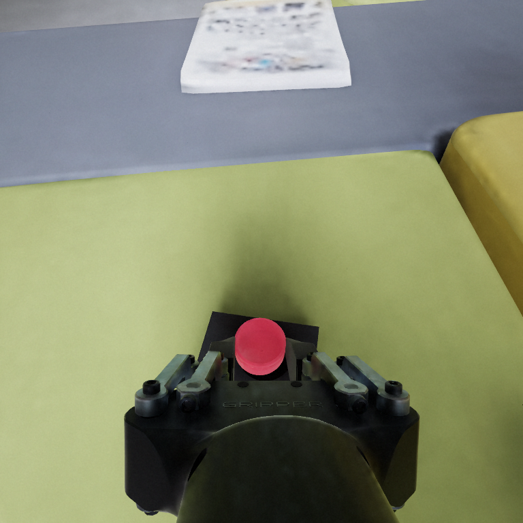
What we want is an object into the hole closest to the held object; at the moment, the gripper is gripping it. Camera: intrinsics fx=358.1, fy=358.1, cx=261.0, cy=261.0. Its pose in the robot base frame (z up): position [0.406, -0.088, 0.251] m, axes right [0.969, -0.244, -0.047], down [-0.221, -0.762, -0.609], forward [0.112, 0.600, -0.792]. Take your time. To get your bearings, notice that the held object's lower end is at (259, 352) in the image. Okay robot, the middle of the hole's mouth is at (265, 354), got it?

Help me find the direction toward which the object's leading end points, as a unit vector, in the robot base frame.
[-0.06, 0.03, -1.00]
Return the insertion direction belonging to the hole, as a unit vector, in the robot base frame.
[0.00, 0.00, -1.00]
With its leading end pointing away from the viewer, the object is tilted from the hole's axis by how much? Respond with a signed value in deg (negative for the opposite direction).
+1.2
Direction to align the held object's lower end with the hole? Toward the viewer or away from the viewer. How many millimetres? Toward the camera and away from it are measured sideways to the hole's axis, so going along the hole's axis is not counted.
Toward, 1 mm
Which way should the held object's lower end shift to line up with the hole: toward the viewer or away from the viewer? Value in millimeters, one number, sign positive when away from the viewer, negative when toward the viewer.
-1
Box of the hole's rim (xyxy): [238, 329, 292, 381]
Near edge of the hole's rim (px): (268, 380)
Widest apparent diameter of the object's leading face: 48 px
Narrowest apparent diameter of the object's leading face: 45 px
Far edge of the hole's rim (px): (262, 330)
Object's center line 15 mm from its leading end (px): (260, 342)
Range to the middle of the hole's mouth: 24.3 cm
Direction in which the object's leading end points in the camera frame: [-0.02, 0.60, 0.80]
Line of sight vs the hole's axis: 23.1 degrees
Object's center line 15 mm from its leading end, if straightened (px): (258, 342)
